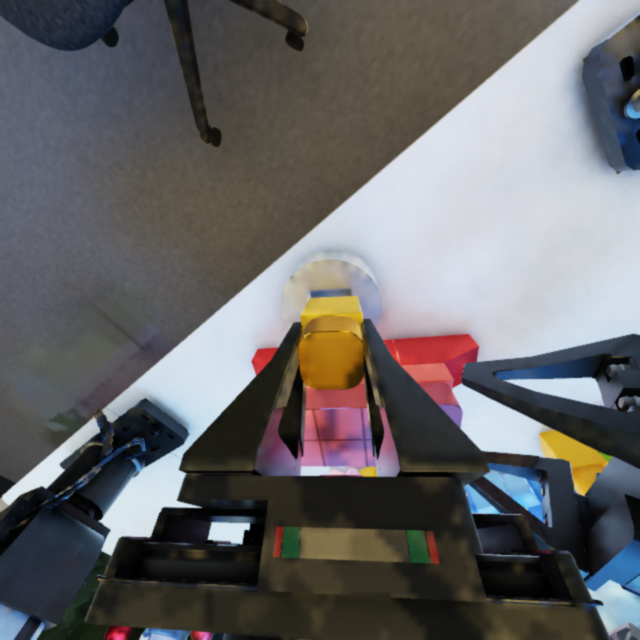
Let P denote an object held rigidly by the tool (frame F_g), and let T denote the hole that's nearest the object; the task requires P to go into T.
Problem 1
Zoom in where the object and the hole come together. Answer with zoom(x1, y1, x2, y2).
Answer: zoom(220, 250, 410, 440)
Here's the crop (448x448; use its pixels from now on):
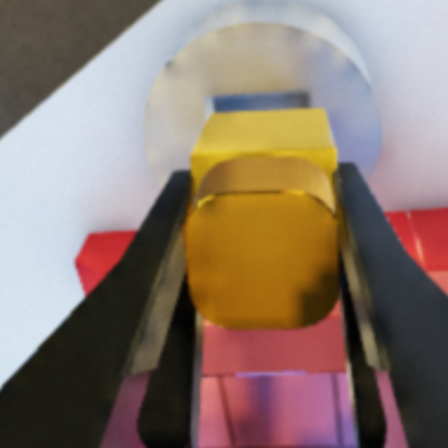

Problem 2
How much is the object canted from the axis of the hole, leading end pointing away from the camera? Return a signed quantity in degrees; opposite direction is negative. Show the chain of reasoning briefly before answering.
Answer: Leading end at (269, 165)
50 mm back along its center line: (263, 244)
If it were straight, that would be at (259, 279)
The difference has a component of 32.7 px closer to the camera
At about 4.1 px/mm, that's 32.7 / 4.1 = 8.0 mm
Its rear end leans asin(8.0 / 50) = 9° that way, so its leading end points farther from the camera
Final answer: 9

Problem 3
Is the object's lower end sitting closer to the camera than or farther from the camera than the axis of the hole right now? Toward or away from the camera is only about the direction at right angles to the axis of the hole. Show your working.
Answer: Leading end at (269, 165), hole at (260, 141)
Gap along the axis ≈ 20.4 mm
Pushed straight in, it lands at (272, 134)
Its miss has a component of 8.2 px closer to the camera
Scale that way ≈ 2.98 px/mm
Offset = 8.2 / 2.98 = 2.8 mm
Final answer: closer

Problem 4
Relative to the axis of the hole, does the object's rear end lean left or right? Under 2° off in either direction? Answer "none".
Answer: none

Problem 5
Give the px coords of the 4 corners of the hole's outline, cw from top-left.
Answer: (202, 96), (309, 88), (315, 183), (216, 189)

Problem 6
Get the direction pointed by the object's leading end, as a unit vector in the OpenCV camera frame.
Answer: [0.08, -0.31, 0.95]

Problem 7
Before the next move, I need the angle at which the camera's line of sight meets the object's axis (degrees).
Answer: 18°

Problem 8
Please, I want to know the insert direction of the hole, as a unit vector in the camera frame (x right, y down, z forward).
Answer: [0.09, -0.46, 0.88]

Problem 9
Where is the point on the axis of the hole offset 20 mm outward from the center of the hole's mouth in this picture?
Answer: (256, 172)
